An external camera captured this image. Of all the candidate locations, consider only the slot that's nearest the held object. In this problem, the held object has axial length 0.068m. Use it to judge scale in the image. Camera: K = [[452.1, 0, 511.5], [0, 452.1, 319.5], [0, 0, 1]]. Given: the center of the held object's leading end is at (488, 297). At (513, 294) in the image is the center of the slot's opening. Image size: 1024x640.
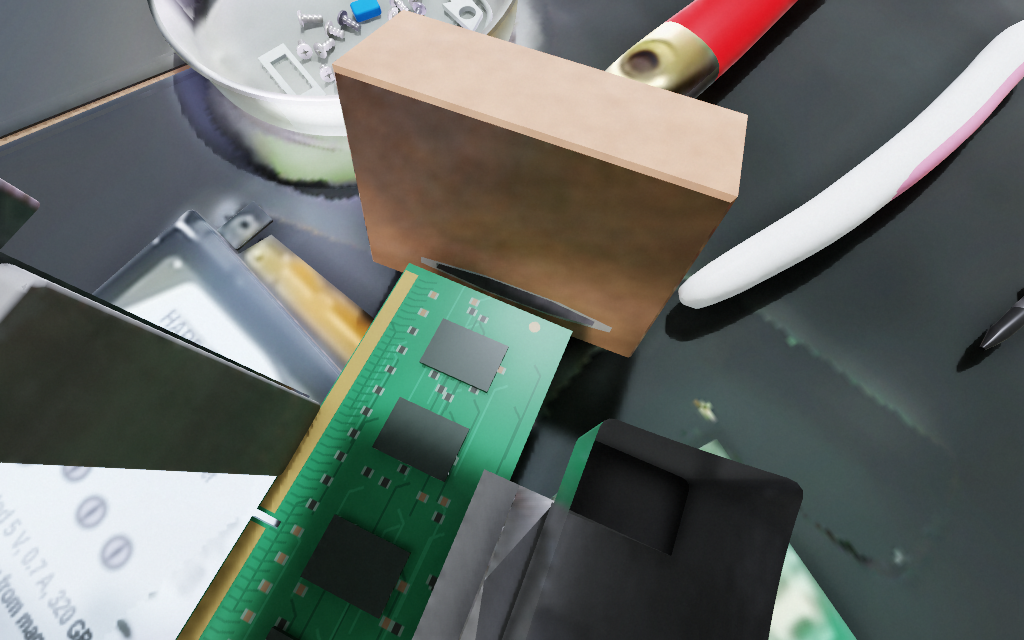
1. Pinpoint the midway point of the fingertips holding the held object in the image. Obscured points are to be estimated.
(391, 481)
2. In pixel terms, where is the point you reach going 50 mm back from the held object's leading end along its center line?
(320, 620)
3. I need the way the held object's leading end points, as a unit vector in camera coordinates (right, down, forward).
[0.41, -0.84, 0.37]
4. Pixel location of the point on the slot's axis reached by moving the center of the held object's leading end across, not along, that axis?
(501, 319)
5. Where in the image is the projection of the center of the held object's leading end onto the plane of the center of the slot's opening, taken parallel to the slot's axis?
(502, 272)
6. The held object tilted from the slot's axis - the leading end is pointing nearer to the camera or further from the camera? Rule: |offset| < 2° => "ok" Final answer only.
Nearer
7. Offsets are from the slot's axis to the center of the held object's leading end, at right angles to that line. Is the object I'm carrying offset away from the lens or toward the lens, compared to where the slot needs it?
It's offset toward the lens.
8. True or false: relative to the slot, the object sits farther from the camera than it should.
False
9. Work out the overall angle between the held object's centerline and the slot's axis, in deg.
12°
